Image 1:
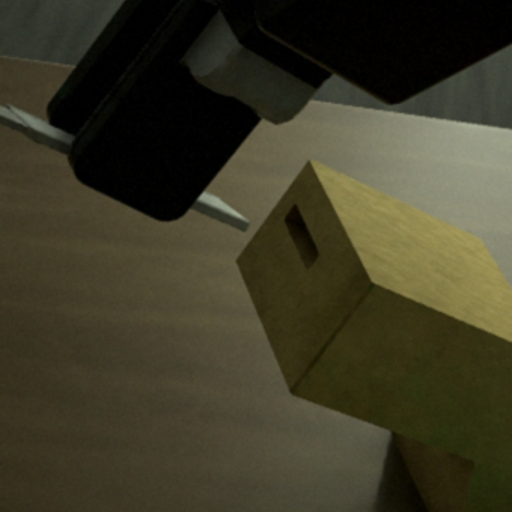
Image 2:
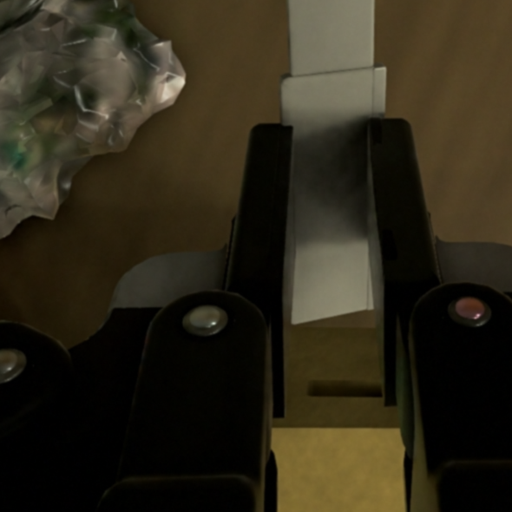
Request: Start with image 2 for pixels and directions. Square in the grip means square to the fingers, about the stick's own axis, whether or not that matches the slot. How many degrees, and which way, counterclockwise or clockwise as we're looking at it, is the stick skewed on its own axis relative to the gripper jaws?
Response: 16 degrees counterclockwise
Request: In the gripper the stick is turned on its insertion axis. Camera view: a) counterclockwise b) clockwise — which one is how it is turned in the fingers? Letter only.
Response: a
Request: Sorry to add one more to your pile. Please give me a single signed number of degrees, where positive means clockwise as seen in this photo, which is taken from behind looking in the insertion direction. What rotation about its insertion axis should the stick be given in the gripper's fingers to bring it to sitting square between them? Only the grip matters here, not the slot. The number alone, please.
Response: 16
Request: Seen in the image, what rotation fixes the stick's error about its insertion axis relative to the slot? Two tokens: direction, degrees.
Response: clockwise 17
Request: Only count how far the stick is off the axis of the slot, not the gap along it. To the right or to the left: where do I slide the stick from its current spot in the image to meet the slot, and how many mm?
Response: To the right, 4.3 mm
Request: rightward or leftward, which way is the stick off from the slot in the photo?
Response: leftward
